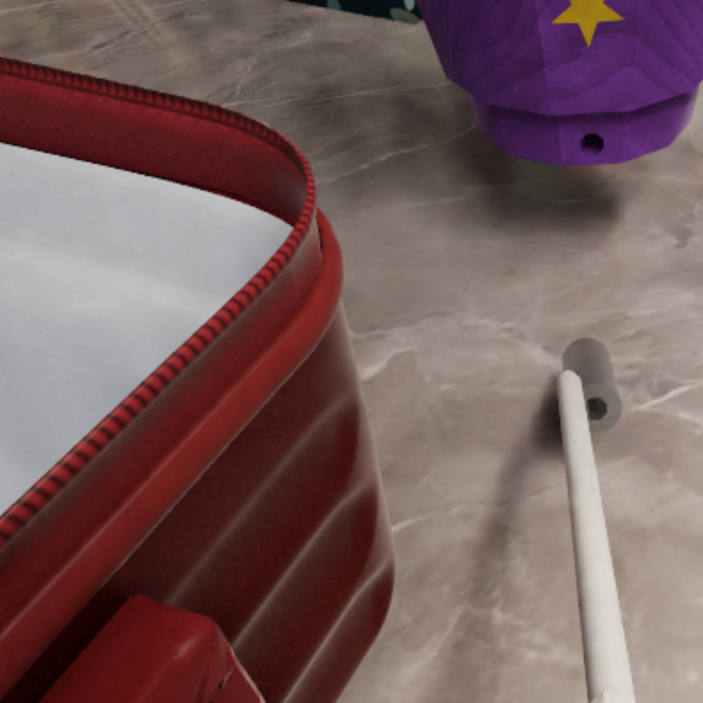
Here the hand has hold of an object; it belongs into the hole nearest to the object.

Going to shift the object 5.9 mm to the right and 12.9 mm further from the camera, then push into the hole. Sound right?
No. Swing the object's rear end 4° further from the camera, pivoting on its leading end. Then make that move, and push it straight in.
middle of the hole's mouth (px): (595, 408)
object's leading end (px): (567, 373)
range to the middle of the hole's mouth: 25.0 cm
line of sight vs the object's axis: 18°
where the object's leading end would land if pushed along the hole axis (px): (567, 368)
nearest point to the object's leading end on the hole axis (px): (596, 413)
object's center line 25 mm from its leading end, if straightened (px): (572, 412)
